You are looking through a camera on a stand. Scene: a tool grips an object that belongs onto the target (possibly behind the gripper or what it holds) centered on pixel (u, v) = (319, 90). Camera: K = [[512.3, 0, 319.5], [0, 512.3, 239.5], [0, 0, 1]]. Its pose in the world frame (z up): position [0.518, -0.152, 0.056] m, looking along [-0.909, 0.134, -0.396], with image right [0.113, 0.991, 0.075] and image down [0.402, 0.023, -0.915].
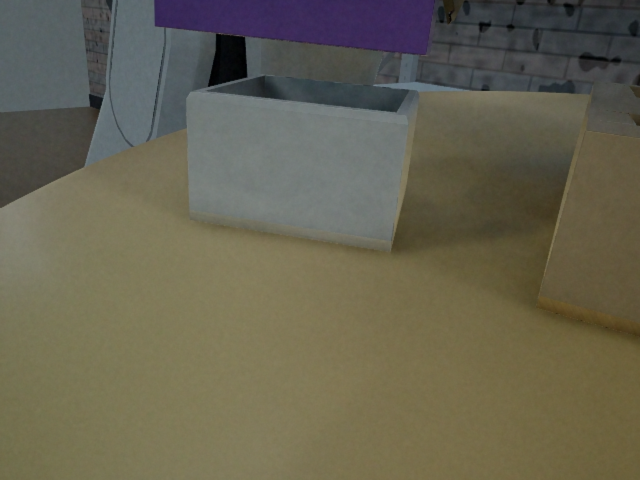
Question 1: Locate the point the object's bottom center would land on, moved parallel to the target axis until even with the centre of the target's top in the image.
[311, 89]
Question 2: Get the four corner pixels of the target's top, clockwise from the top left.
[186, 91], [259, 73], [419, 90], [409, 116]
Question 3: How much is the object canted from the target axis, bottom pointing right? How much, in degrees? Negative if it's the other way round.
-1
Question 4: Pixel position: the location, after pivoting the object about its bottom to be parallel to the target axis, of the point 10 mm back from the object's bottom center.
[317, 6]
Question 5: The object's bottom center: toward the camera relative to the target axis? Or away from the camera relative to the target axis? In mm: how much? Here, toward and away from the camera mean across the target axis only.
Can't tell exactly from this view: somewhere between 2.0 mm toward and 9.0 mm away. I'd look again from closer, or from another side.
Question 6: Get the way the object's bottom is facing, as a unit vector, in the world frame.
[0.04, -0.03, -1.00]
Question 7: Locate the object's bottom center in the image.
[314, 44]
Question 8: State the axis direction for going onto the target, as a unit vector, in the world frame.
[0.00, 0.00, -1.00]
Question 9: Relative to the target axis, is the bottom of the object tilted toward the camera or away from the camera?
toward
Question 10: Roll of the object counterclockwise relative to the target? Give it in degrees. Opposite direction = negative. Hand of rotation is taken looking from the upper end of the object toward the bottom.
0
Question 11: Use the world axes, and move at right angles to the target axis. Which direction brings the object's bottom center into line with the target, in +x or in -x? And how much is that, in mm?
+x, 1.7 mm
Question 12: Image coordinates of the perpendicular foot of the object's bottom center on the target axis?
[322, 44]
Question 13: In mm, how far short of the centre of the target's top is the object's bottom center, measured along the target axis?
12.9 mm
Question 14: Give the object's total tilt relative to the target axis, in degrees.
3 degrees
